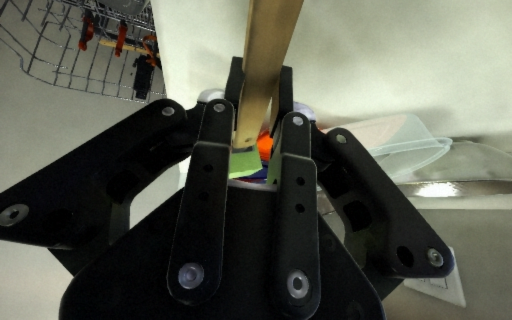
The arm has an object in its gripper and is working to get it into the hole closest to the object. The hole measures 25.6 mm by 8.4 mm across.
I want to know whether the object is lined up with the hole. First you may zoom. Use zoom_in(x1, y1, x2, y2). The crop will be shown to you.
zoom_in(220, 90, 320, 190)
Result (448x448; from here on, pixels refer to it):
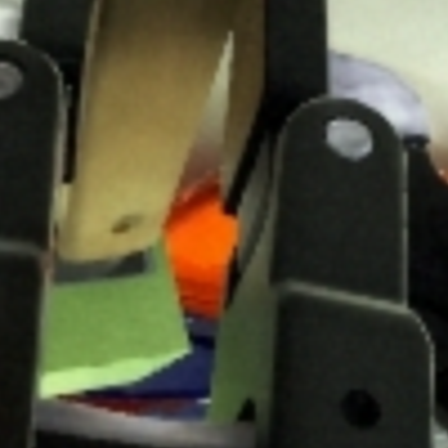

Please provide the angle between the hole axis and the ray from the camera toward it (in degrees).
24

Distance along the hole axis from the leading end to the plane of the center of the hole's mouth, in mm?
Unclear from this far: roughly 0 to 15 mm. A closer look would settle it.

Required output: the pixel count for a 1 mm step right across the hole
4.0

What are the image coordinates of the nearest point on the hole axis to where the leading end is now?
(106, 249)

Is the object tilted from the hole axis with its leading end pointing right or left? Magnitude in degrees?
11° right

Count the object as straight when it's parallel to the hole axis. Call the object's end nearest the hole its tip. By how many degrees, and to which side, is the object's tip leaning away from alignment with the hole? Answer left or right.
11 degrees, right

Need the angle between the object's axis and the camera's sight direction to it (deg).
24

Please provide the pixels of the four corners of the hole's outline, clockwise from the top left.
(40, 251), (140, 241), (147, 273), (47, 285)

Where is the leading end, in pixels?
(105, 246)

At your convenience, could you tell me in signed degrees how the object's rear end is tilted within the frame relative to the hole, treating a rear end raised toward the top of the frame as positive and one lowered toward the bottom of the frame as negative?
+4°

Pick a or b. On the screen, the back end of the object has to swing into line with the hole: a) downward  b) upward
a

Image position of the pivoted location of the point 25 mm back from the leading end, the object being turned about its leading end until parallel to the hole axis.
(140, 206)

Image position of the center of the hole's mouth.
(95, 262)

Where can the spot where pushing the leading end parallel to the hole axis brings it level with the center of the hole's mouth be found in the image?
(94, 259)
